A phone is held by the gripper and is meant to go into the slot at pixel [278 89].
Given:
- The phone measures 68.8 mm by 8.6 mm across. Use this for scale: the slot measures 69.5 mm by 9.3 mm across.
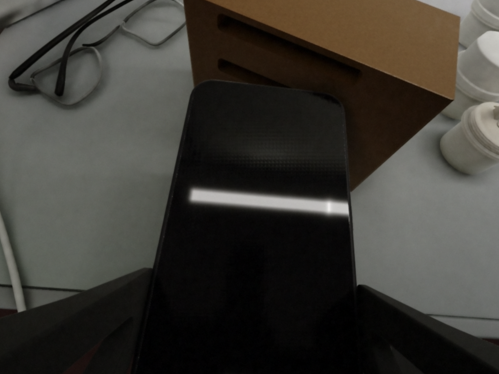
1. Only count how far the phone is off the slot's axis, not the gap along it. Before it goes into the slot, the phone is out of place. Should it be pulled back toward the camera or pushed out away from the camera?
Pushed out
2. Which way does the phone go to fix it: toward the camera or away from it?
Away from the camera, 12.1 mm.
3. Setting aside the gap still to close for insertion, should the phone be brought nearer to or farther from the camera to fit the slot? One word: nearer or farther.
farther
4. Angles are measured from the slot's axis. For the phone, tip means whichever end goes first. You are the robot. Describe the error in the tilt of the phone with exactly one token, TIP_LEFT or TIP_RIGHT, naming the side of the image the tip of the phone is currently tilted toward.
TIP_LEFT
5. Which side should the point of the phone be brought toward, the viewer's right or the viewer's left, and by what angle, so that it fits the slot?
The viewer's right, 20°
